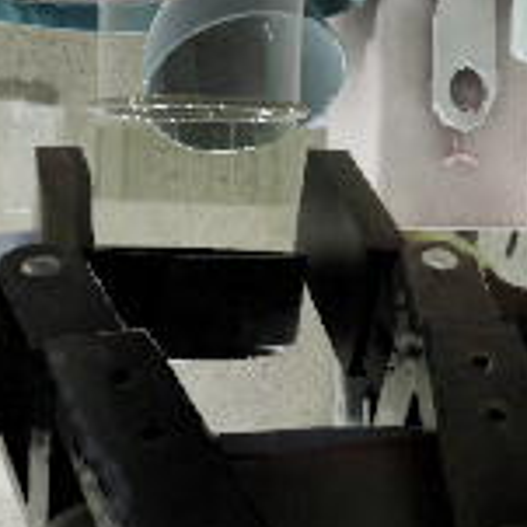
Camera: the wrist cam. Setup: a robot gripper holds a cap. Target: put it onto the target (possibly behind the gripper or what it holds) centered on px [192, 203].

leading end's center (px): (189, 250)
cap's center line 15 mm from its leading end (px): (184, 340)
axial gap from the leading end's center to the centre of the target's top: 0.78 cm
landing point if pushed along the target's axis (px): (191, 203)
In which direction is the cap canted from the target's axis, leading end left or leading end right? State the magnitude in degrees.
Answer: 0°
